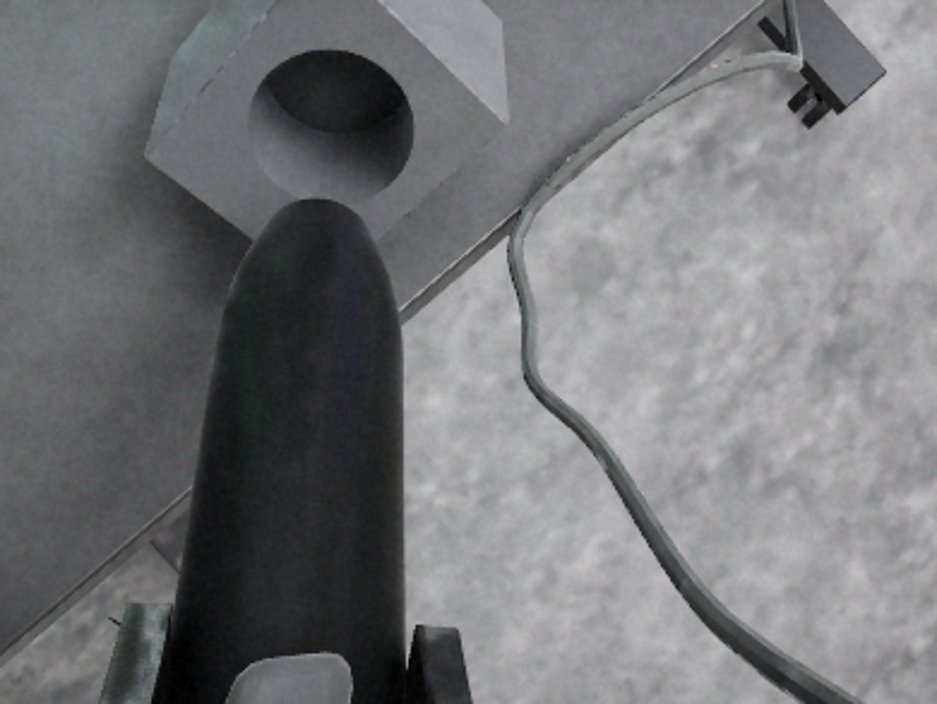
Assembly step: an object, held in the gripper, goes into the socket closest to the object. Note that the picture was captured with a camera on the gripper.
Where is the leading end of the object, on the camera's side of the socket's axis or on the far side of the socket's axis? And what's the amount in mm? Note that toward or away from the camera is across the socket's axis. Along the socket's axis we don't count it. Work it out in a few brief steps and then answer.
Leading end at (317, 242), socket at (330, 132)
Gap along the axis ≈ 28.0 mm
Pushed straight in, it lands at (325, 171)
Its miss has a component of 40.1 px away from the camera
Scale that way ≈ 3.82 px/mm
Offset = 40.1 / 3.82 = 10.5 mm
Final answer: far side, 10.5 mm
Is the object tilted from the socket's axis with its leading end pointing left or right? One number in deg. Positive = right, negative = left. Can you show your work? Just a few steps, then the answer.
Leading end at (317, 242)
50 mm back along its center line: (305, 397)
If it were straight, that would be at (300, 396)
The difference has a component of 4.5 px right
At about 5.03 px/mm, that's 4.5 / 5.03 = 0.9 mm
Its rear end leans asin(0.9 / 50) = 1° that way, so its leading end points left
Final answer: -1
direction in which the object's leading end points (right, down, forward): [0.03, -0.80, 0.60]
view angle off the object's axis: 36°
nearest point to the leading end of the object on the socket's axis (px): (323, 202)
